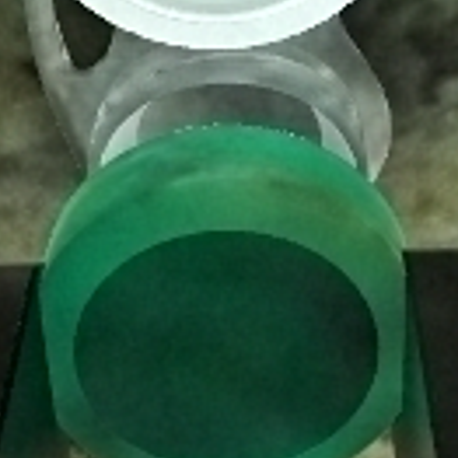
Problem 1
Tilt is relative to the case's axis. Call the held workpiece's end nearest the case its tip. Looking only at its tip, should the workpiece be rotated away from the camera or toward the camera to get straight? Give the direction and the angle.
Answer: Toward the camera, 8.4°

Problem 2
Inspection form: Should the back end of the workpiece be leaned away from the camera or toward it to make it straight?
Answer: The back end should be leaned 8.4° away from the camera.
